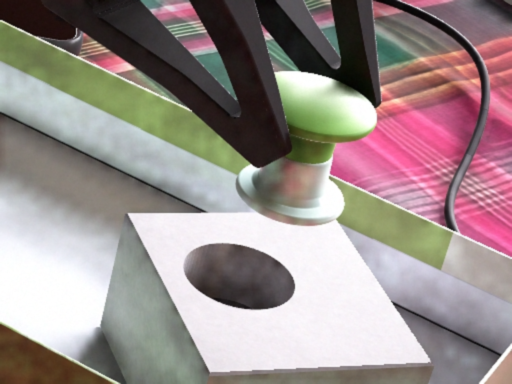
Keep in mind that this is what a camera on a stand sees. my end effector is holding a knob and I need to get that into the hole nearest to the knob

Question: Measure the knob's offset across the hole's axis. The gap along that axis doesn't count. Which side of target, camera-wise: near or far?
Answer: Near.
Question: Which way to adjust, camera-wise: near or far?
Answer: Far.
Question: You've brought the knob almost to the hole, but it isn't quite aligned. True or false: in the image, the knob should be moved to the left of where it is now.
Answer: True
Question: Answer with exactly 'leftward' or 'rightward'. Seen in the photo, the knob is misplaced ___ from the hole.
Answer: rightward
